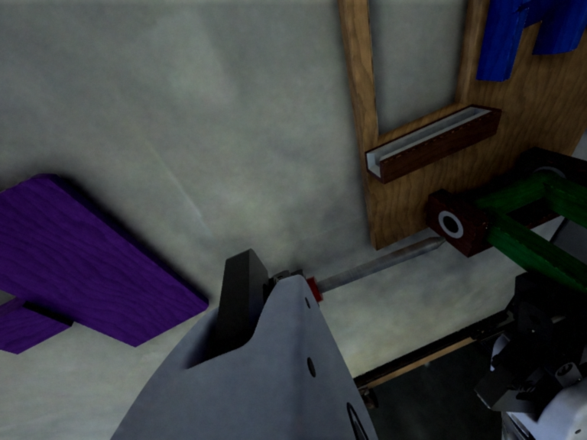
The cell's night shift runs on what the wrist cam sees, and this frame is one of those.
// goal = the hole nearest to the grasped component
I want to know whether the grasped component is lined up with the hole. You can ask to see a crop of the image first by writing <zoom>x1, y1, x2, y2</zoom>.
<zoom>380, 180, 480, 280</zoom>
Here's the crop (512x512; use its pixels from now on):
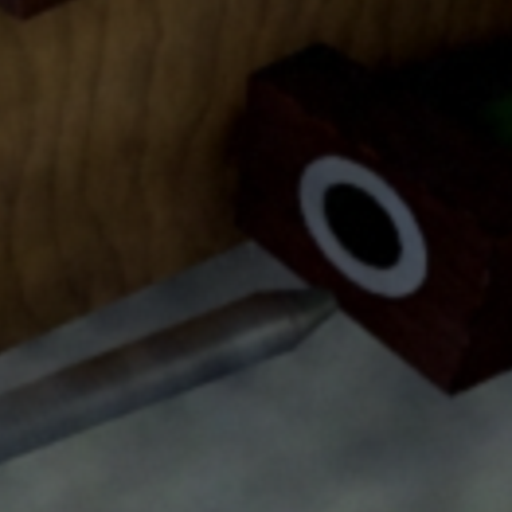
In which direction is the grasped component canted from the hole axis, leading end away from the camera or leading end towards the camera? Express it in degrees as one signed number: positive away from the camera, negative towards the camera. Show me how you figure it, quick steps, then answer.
Leading end at (330, 298)
30 mm back along its center line: (120, 381)
If it were straight, that would be at (132, 387)
The difference has a component of 8.5 px away from the camera
At about 2.68 px/mm, that's 8.5 / 2.68 = 3.2 mm
Its back end leans asin(3.2 / 30) = 6° that way, so its leading end points towards the camera
Answer: -6
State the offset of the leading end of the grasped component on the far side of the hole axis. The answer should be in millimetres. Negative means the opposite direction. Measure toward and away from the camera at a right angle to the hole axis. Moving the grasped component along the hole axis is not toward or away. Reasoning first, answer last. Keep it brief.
Leading end at (330, 298), hole at (361, 225)
Gap along the axis ≈ 7.8 mm
Pushed straight in, it lands at (381, 276)
Its miss has a component of 12.3 px away from the camera
Scale that way ≈ 4.4 px/mm
Offset = 12.3 / 4.4 = 2.8 mm
Answer: 2.8
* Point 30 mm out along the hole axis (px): (162, 314)
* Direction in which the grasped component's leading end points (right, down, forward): [0.91, -0.40, -0.12]
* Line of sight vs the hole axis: 58°
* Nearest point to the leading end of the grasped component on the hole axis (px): (309, 248)
